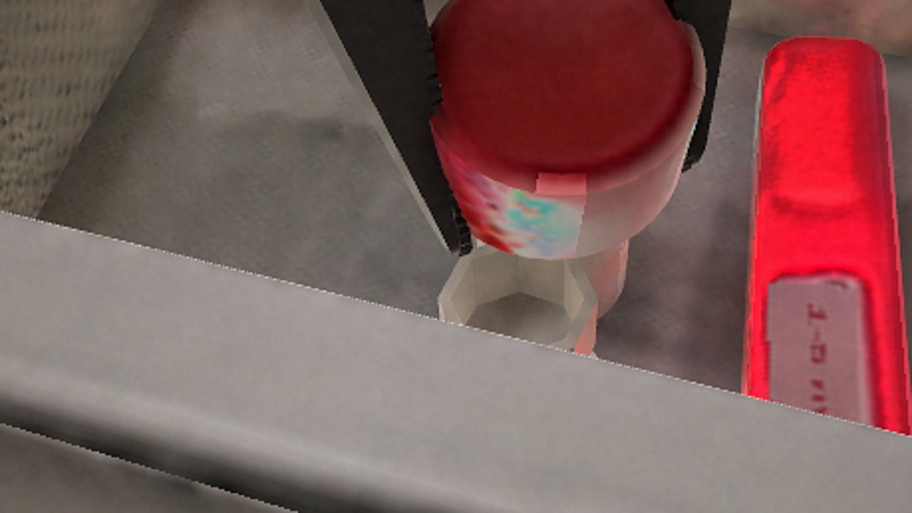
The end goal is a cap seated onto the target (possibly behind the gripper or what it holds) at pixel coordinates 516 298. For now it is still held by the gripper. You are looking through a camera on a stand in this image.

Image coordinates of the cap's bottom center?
[550, 146]

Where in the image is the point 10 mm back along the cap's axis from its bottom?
[558, 82]

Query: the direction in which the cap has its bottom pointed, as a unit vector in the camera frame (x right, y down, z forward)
[0.08, 0.38, 0.92]

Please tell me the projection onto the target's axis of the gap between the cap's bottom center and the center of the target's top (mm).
34.2 mm

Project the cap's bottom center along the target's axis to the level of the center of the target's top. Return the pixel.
[549, 347]

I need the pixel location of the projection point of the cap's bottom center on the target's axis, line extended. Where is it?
[509, 92]

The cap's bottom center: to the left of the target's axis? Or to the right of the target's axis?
Right

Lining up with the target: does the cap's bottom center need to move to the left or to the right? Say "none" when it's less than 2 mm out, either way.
Left

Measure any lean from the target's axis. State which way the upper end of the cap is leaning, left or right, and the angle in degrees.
Right, 3 degrees

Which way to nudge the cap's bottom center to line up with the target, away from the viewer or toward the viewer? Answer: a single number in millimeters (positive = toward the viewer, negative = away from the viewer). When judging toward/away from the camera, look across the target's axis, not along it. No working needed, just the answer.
-6.5

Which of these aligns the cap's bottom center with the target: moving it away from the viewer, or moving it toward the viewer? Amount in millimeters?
Away, 6.5 mm

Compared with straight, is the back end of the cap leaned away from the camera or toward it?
Toward the camera

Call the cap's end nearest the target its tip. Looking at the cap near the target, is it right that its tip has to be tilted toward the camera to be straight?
Yes
